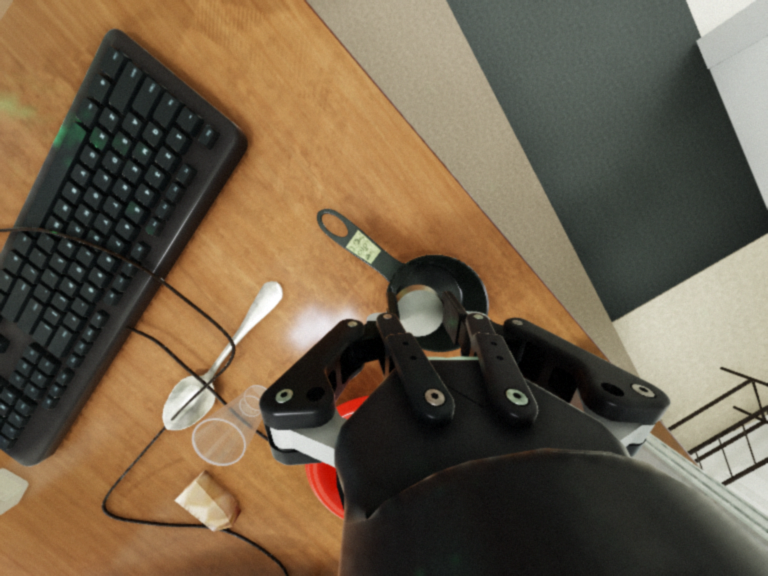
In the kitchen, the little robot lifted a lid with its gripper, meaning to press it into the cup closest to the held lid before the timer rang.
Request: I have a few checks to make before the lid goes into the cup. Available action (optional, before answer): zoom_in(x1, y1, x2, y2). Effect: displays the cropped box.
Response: zoom_in(320, 170, 600, 450)
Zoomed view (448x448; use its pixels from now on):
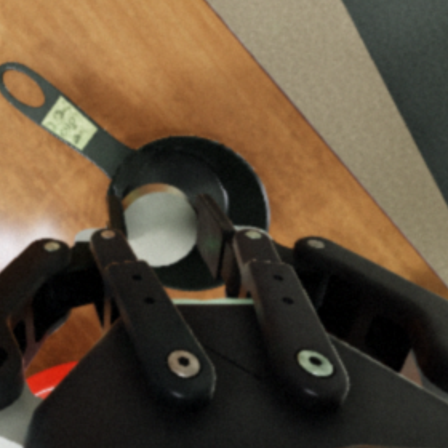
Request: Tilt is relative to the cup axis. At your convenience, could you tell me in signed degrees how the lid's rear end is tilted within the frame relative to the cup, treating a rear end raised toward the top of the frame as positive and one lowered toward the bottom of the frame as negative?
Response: -6.9°
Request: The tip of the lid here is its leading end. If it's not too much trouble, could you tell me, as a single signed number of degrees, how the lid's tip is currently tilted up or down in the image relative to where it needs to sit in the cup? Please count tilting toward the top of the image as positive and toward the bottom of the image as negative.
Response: +6.9°
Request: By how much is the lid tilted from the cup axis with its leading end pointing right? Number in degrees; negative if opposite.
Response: -2.5
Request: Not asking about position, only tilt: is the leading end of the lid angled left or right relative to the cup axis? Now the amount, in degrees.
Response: left, 2.5°
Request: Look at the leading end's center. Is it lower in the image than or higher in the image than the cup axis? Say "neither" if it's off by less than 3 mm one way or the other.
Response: neither
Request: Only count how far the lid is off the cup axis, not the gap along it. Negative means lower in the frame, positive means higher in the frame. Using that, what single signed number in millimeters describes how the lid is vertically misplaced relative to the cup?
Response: +1.9 mm
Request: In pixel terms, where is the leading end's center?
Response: [155, 221]
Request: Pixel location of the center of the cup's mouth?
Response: [187, 216]
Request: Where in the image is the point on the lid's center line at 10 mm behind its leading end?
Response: [158, 229]
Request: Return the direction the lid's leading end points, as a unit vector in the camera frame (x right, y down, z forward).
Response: [-0.02, -0.29, 0.96]
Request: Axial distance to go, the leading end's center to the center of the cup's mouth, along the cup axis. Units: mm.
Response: Unclear at this size: about 15 to 36 mm. A closer look would help.
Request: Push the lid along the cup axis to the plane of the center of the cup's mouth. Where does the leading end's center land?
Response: [151, 212]
